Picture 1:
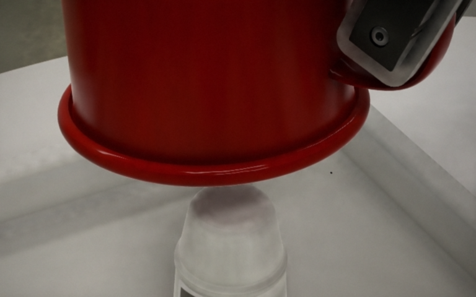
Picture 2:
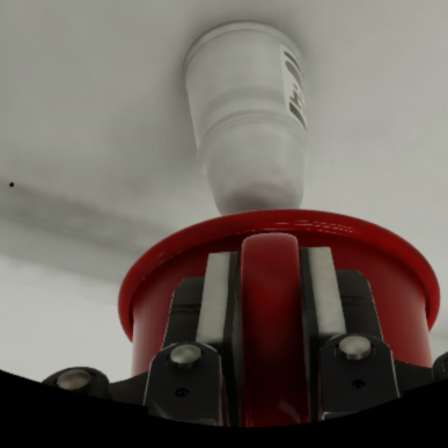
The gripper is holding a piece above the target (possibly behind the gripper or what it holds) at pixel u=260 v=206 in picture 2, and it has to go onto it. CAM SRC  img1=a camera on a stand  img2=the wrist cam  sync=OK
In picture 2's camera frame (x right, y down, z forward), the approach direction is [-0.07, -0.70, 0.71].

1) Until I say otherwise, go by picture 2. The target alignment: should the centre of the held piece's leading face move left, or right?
left
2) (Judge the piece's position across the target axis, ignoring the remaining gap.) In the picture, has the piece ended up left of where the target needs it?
No
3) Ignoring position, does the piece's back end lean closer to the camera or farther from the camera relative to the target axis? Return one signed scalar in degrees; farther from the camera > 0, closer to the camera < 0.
6
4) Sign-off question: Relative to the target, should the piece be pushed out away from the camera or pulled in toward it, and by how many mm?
In toward the camera, 6 mm
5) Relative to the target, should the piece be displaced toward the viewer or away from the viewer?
Toward the viewer
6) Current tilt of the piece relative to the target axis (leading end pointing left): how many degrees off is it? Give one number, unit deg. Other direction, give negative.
-4
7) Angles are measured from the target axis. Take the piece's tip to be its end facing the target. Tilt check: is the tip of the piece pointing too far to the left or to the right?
right
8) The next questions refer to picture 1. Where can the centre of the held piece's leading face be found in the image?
(214, 108)
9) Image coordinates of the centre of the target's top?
(232, 201)
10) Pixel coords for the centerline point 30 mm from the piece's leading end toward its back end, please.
(209, 14)
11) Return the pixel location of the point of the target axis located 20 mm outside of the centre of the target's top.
(233, 150)
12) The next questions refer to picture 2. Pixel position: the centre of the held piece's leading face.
(277, 303)
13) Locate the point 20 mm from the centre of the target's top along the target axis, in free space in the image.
(265, 253)
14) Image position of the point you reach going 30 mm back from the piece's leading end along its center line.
(281, 397)
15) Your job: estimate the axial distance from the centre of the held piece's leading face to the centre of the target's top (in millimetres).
35 mm
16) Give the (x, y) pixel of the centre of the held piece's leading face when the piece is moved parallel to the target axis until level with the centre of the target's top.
(267, 219)
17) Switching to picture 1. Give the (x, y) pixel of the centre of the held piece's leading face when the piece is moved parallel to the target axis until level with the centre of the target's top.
(213, 198)
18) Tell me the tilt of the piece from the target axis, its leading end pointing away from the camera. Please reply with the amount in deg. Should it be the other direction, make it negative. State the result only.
-6
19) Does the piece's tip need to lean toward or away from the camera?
It needs to lean away from the camera.
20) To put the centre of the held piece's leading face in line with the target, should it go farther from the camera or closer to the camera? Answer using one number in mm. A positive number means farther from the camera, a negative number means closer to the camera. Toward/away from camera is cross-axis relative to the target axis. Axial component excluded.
-1
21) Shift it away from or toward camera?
Toward
